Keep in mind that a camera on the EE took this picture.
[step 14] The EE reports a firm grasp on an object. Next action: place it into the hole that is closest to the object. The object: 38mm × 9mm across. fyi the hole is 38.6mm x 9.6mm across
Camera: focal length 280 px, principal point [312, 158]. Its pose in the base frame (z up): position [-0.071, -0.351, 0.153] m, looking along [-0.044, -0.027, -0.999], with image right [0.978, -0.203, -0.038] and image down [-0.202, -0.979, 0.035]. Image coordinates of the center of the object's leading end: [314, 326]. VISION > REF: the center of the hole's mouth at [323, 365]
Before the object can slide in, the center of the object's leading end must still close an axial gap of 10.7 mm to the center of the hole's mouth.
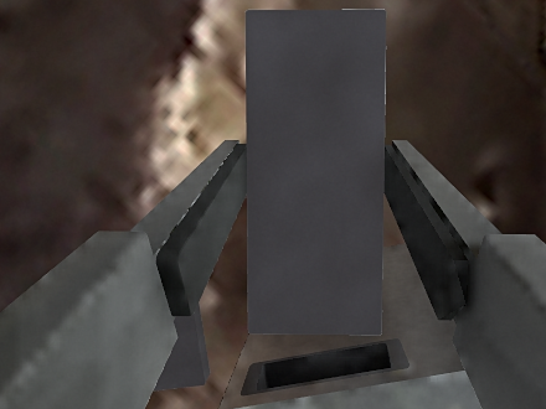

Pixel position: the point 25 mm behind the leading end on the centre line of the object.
[315, 243]

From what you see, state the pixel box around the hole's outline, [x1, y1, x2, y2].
[255, 342, 393, 390]

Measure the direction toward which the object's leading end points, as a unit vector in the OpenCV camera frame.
[0.00, 1.00, 0.05]

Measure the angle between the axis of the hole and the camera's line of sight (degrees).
52

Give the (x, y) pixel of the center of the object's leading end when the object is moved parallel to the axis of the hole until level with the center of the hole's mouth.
[322, 360]

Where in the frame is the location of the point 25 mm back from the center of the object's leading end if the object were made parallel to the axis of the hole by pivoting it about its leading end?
[297, 244]

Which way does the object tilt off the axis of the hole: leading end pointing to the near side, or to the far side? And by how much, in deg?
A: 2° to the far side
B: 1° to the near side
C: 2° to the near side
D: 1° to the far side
A

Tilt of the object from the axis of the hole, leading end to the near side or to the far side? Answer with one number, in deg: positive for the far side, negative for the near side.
+2

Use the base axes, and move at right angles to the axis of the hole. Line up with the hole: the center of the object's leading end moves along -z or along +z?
+z

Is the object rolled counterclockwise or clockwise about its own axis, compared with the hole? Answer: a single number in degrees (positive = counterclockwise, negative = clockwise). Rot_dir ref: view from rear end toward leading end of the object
+1

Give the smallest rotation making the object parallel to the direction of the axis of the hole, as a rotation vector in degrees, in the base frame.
[-1, 0, 12]

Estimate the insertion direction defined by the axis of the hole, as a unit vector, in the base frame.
[0.00, -1.00, 0.00]

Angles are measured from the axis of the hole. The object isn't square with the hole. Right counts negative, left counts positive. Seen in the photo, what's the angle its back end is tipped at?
-12°

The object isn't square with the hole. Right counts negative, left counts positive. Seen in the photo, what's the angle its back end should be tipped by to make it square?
12°

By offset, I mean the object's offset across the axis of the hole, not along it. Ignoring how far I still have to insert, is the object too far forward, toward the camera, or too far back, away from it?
It's too far back.

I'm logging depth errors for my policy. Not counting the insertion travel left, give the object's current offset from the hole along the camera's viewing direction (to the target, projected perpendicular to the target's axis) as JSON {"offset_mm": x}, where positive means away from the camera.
{"offset_mm": 2.0}

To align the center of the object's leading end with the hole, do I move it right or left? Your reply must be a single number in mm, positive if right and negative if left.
+0.2

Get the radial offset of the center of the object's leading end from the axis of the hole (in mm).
2.0
